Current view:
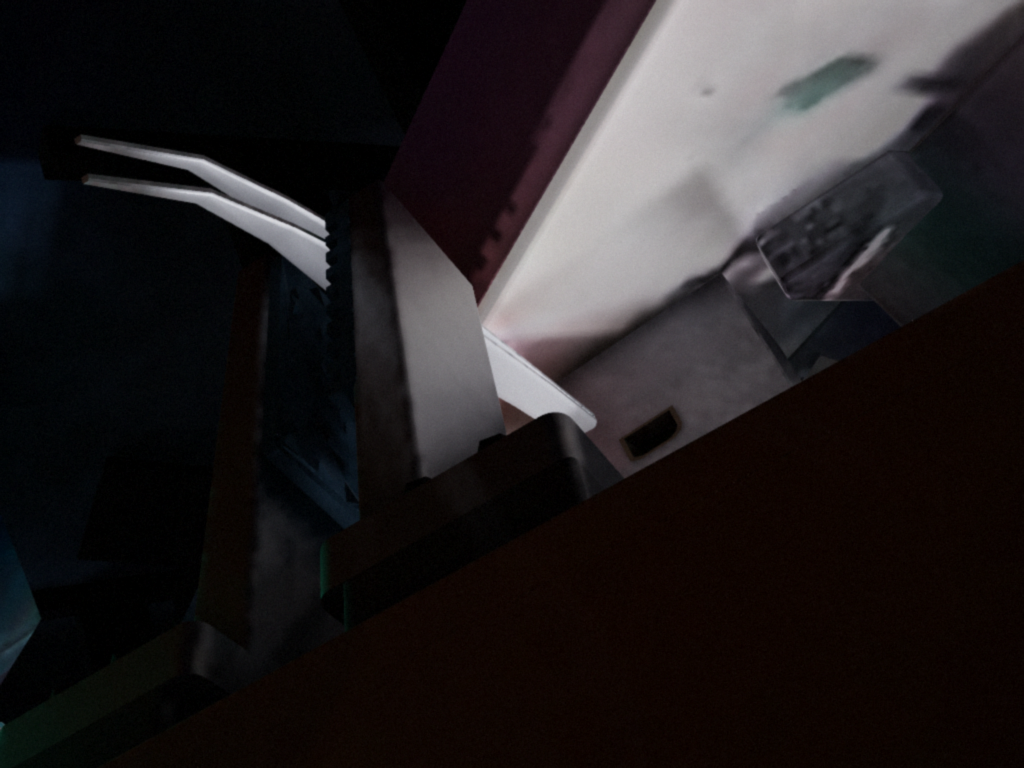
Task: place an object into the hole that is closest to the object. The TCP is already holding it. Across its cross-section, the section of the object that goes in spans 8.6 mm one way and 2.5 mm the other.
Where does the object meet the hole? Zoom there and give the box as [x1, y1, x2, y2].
[490, 290, 700, 500]
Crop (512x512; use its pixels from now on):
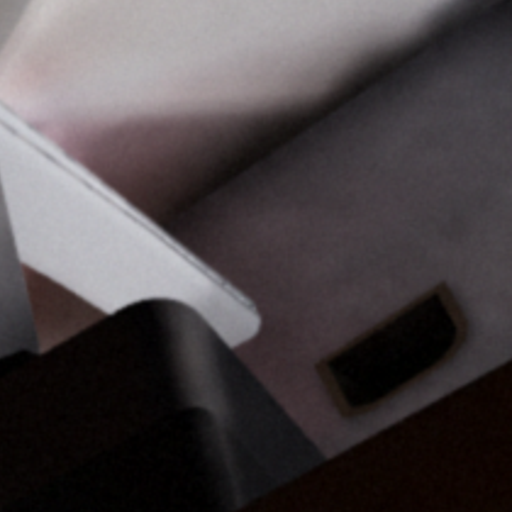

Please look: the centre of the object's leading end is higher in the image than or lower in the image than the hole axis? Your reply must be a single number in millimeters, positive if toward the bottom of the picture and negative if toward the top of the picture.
0.6

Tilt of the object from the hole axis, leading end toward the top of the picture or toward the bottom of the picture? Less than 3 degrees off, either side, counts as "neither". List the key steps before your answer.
Leading end at (226, 338)
30 mm back along its center line: (78, 242)
If it were straight, that would be at (72, 235)
The difference has a component of 8.0 px toward the bottom of the picture
At about 12.08 px/mm, that's 8.0 / 12.08 = 0.7 mm
Its tail end leans asin(0.7 / 30) = 1° that way, so its leading end points toward the top of the picture
Final answer: neither

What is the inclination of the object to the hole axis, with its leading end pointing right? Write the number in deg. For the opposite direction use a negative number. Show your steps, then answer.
Leading end at (226, 338)
30 mm back along its center line: (78, 242)
If it were straight, that would be at (72, 235)
The difference has a component of 5.9 px right
At about 11.64 px/mm, that's 5.9 / 11.64 = 0.5 mm
Its tail end leans asin(0.5 / 30) = 1° that way, so its leading end points left
Final answer: -1

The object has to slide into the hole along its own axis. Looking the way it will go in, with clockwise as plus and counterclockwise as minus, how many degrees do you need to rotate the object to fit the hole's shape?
-6°

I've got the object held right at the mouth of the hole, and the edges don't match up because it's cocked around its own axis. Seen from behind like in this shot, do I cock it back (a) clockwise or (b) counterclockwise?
b

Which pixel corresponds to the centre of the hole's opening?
(395, 353)

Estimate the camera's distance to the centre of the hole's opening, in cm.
25.7 cm

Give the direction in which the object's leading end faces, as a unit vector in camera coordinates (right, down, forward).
[0.44, 0.28, 0.85]

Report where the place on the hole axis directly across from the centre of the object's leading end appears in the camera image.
(342, 314)

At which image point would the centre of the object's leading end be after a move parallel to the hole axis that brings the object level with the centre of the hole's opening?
(283, 376)
